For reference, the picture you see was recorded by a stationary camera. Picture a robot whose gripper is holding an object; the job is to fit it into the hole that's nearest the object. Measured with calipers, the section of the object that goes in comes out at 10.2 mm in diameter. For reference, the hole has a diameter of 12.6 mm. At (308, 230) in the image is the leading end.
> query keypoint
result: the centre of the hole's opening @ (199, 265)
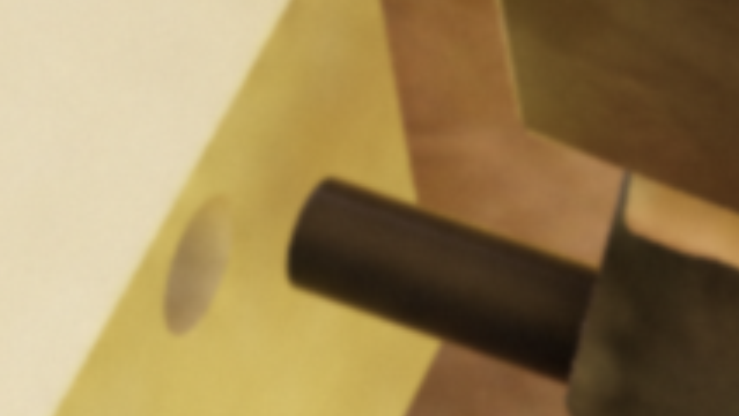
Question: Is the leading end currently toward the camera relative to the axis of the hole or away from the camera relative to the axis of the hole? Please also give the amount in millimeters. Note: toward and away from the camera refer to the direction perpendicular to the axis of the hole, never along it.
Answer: Away, 1.4 mm
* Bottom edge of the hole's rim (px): (175, 335)
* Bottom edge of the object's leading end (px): (288, 287)
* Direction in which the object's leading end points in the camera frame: [-0.90, -0.33, 0.29]
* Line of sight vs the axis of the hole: 69°
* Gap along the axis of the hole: 7.8 mm
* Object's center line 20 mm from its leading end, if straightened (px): (525, 303)
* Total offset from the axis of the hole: 6.0 mm
